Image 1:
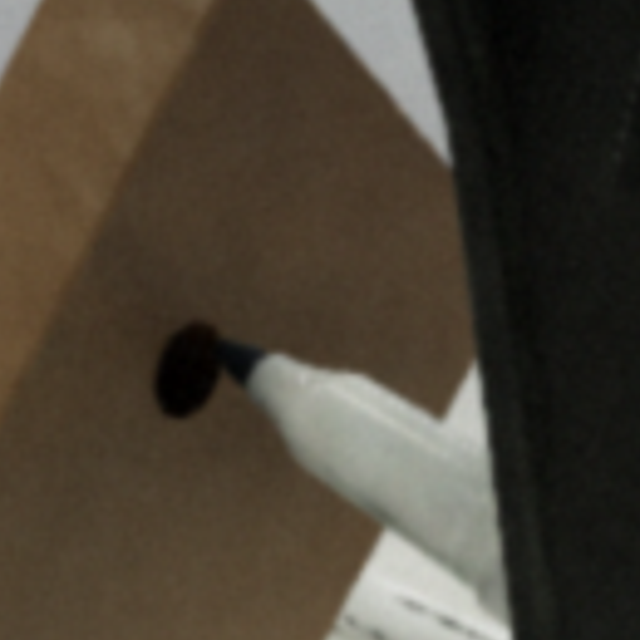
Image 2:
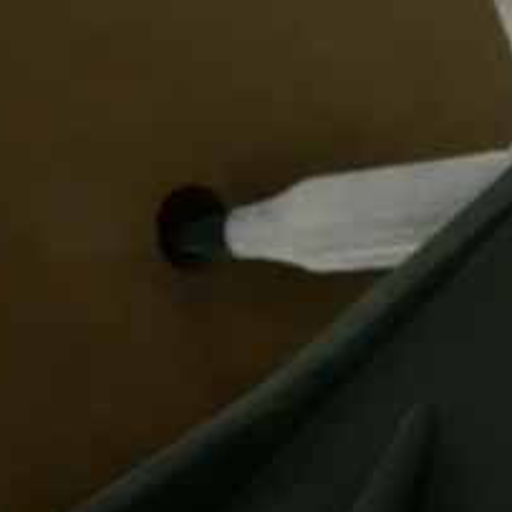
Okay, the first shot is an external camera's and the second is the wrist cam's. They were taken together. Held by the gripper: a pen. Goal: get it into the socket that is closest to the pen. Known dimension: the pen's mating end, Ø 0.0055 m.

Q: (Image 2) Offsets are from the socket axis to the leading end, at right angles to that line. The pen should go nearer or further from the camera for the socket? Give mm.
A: Further, 2.7 mm.

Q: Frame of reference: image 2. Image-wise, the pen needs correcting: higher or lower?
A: Higher

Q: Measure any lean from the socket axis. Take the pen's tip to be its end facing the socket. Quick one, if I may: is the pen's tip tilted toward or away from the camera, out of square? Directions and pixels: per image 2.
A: Toward

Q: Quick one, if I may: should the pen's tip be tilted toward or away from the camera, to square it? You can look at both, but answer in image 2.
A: Away

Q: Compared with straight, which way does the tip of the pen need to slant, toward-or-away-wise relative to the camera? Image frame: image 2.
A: Away from the camera
